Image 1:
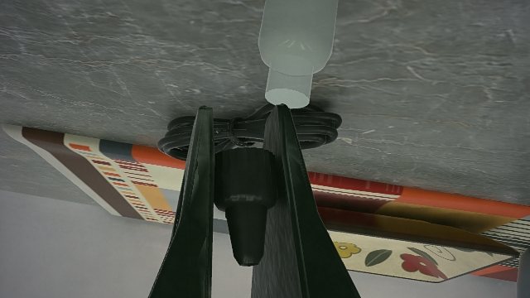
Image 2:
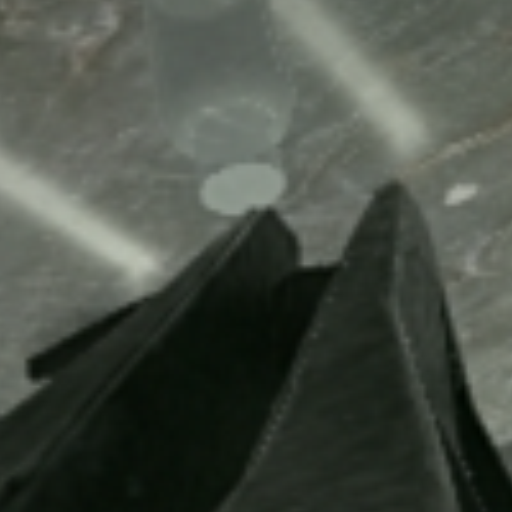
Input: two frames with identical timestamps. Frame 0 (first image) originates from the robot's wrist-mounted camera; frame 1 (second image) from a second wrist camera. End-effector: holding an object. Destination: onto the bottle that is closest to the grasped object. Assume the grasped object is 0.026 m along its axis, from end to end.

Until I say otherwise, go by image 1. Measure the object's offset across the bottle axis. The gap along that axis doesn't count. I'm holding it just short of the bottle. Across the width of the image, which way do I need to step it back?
To the right.

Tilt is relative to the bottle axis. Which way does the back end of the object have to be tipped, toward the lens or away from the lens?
Away from the lens

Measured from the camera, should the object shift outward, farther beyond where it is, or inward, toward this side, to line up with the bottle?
Outward

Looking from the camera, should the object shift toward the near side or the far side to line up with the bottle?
Far side

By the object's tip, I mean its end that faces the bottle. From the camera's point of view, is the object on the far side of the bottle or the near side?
The near side

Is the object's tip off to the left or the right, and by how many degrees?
The left, 12°
